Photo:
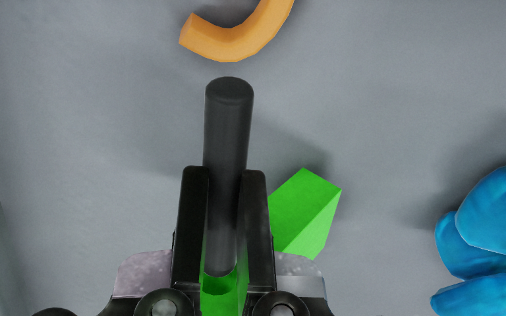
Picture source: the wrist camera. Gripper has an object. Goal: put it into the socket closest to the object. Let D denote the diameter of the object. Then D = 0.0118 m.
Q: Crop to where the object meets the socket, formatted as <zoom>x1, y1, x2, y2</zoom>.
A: <zoom>160, 146, 330, 316</zoom>
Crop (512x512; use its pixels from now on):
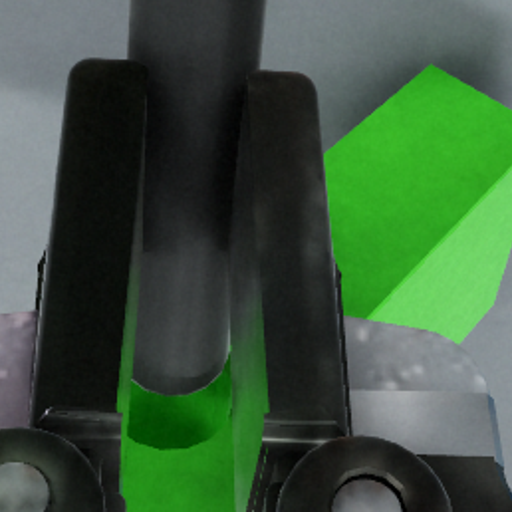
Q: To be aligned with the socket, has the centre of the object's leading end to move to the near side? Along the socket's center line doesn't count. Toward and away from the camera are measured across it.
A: Yes
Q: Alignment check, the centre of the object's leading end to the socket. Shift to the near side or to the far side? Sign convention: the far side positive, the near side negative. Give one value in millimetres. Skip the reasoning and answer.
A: -2
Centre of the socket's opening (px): (169, 394)
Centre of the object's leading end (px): (172, 358)
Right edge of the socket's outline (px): (234, 399)
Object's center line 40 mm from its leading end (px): (192, 82)
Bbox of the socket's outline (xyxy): [104, 341, 233, 449]
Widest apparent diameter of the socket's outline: 130 px
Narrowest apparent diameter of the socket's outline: 107 px
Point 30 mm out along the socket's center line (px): (187, 205)
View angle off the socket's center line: 36°
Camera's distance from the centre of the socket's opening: 16.4 cm
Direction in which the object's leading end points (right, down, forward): [-0.09, 0.76, 0.64]
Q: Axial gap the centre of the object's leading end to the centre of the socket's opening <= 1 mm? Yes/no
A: No
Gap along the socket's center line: 3 mm
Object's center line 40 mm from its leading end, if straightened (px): (198, 86)
